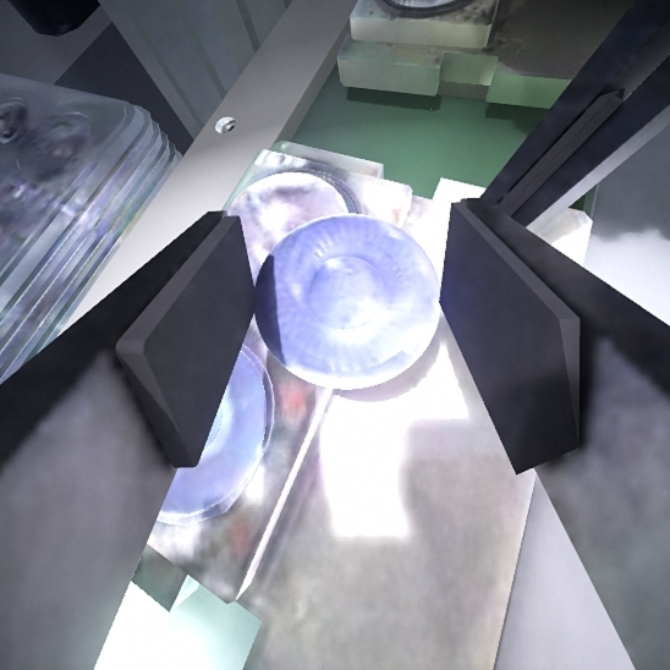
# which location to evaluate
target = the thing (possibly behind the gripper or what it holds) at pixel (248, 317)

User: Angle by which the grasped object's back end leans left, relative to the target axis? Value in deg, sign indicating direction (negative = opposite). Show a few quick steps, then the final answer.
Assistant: Leading end at (345, 292)
10 mm back along its center line: (344, 275)
If it were straight, that would be at (339, 275)
The difference has a component of 4.2 px right
At about 4.59 px/mm, that's 4.2 / 4.59 = 0.9 mm
Its back end leans asin(0.9 / 10) = 5° that way, so its leading end points left
Answer: -5
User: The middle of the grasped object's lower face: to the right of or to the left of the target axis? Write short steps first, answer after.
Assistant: Leading end at (345, 292), target at (248, 317)
Gap along the axis ≈ 19.4 mm
Pushed straight on, it lands at (353, 315)
Its miss has a component of 104.6 px right
Scale that way ≈ 3.21 px/mm
Offset = 104.6 / 3.21 = 32.6 mm
Answer: right
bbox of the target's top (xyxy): [51, 145, 415, 612]
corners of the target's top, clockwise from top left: (259, 145), (415, 184), (230, 612), (51, 474)
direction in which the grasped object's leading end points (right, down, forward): [0.07, 0.40, 0.91]
